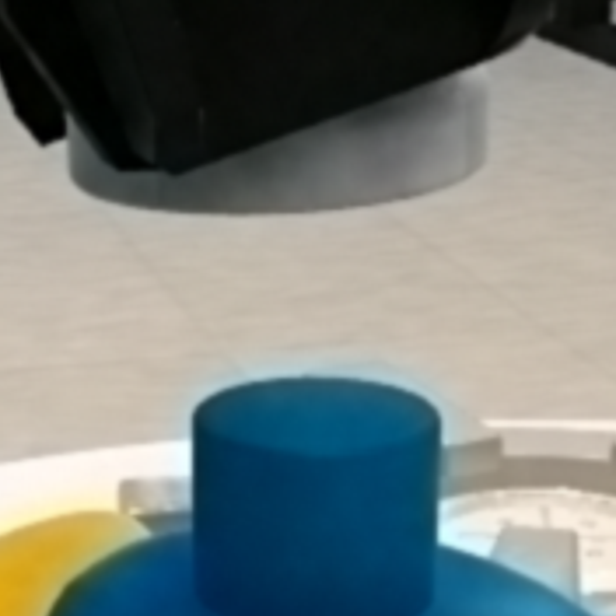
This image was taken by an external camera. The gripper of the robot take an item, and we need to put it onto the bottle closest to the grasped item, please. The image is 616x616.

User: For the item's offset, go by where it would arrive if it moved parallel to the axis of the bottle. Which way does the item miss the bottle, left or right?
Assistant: left
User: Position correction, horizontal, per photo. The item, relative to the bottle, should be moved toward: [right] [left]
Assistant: Right
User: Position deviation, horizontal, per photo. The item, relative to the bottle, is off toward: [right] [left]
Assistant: Left
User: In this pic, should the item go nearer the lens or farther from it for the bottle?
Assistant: Farther
